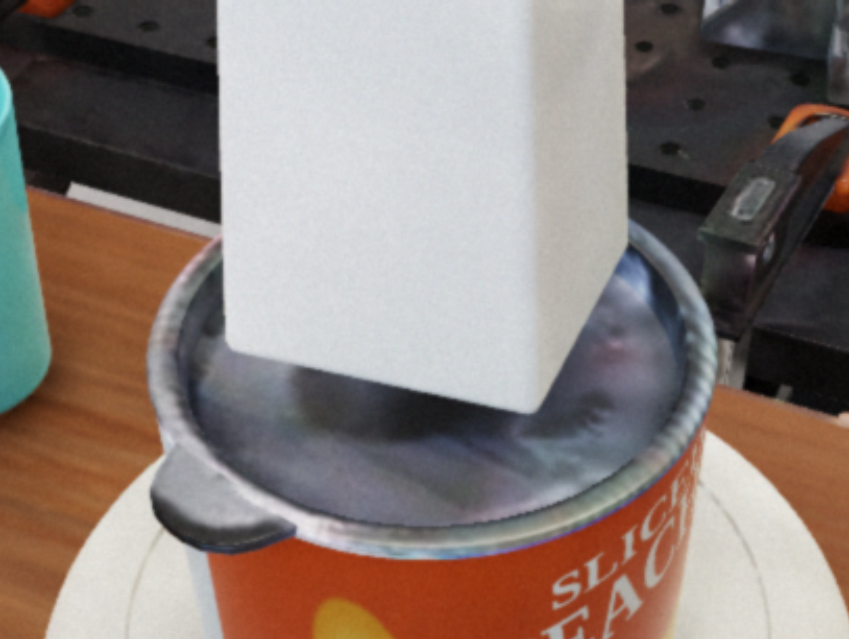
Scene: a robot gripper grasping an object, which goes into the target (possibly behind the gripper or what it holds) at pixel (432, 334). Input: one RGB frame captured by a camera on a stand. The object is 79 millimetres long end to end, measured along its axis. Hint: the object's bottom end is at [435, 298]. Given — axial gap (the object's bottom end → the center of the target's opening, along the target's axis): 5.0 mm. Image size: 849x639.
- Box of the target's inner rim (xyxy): [177, 183, 686, 522]
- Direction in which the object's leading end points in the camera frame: [0.01, 0.76, 0.65]
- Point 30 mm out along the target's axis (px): [426, 106]
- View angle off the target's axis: 48.6°
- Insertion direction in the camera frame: [0.01, 0.67, 0.74]
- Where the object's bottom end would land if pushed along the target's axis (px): [436, 332]
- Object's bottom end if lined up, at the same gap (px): [431, 300]

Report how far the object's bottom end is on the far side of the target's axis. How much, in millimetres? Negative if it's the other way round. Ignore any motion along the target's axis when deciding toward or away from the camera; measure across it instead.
0

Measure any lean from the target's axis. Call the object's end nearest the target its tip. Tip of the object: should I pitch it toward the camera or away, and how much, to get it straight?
Away, 6.8°

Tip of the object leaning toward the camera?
Yes
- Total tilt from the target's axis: 6.8°
